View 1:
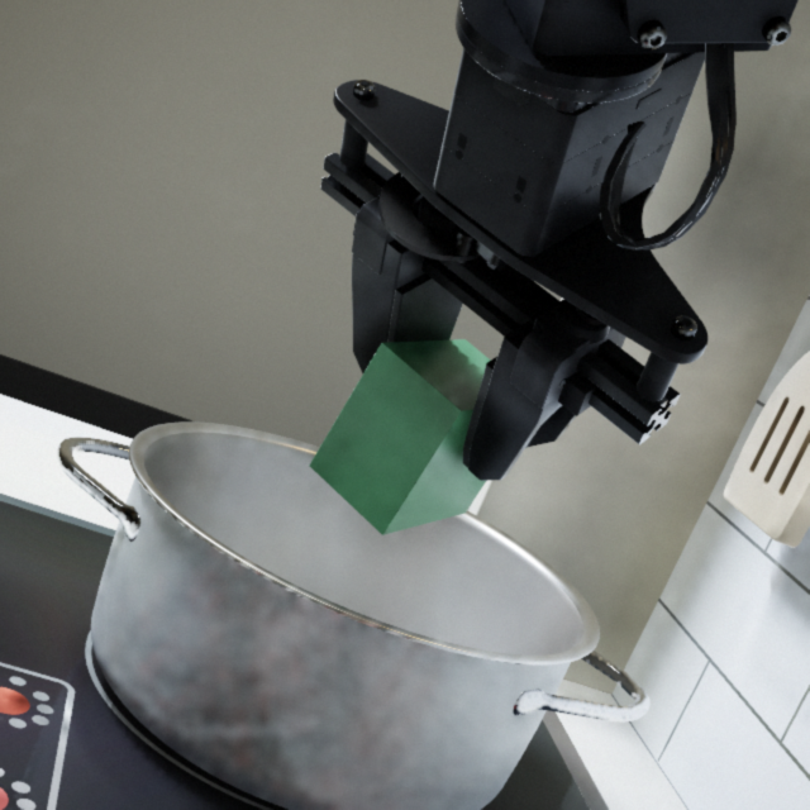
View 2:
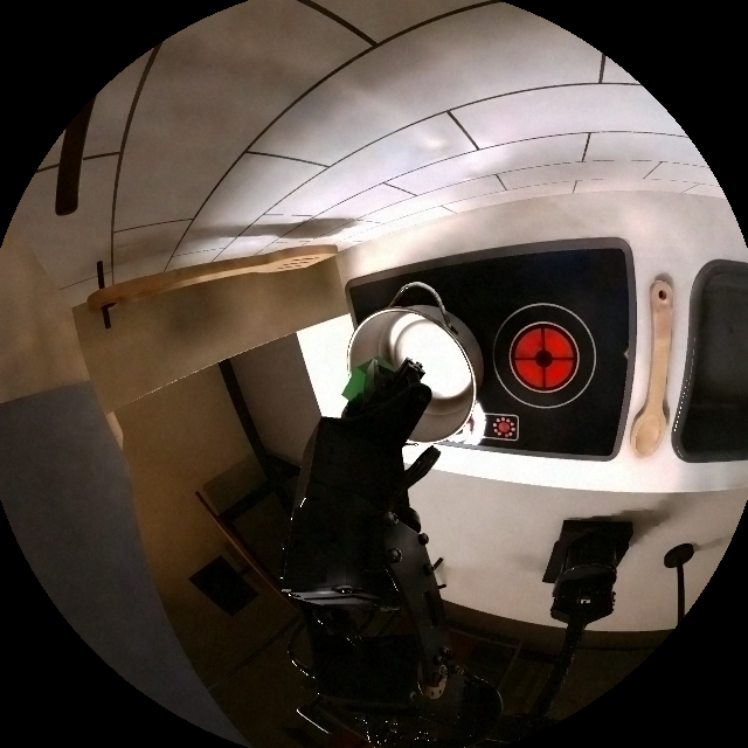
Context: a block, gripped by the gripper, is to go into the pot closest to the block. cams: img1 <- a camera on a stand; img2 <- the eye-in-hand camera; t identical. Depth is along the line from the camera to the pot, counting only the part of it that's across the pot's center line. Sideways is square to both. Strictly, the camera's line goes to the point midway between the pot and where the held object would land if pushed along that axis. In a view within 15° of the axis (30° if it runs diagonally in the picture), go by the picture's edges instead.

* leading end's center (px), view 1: (389, 490)
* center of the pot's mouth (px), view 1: (370, 528)
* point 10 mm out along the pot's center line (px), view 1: (385, 491)
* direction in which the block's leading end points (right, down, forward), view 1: [-0.49, 0.79, 0.37]
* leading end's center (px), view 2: (389, 382)
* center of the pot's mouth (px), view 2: (403, 381)
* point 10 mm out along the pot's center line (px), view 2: (397, 386)
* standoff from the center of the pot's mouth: 8.5 mm
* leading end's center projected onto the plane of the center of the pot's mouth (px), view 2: (394, 377)
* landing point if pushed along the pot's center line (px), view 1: (376, 520)

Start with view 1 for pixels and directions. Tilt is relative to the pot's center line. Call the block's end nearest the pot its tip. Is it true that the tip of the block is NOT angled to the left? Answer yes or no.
no

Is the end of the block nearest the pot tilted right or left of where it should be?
left

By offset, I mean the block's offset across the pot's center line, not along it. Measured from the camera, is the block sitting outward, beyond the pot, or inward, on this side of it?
Outward

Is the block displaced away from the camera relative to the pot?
Yes

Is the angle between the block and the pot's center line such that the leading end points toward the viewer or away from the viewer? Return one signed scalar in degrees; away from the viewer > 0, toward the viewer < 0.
11
